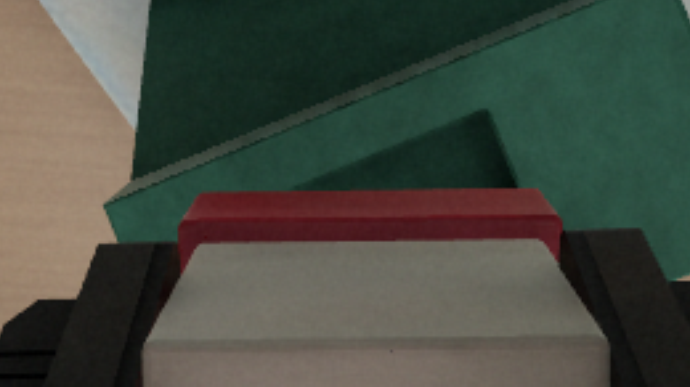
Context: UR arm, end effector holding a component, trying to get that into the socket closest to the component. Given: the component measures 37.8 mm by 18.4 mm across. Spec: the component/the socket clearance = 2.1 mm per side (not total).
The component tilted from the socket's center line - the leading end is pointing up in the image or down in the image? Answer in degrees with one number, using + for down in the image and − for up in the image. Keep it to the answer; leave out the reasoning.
-1
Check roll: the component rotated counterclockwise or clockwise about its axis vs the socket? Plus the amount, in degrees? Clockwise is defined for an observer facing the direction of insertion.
22° clockwise
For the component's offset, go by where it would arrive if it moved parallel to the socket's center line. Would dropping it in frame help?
Yes
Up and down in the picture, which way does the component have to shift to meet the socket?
Down
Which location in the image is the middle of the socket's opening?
(369, 251)
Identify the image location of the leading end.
(369, 273)
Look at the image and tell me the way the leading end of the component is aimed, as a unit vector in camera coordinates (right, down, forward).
[0.02, 0.02, 1.00]
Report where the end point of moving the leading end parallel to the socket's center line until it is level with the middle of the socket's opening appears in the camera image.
(369, 233)
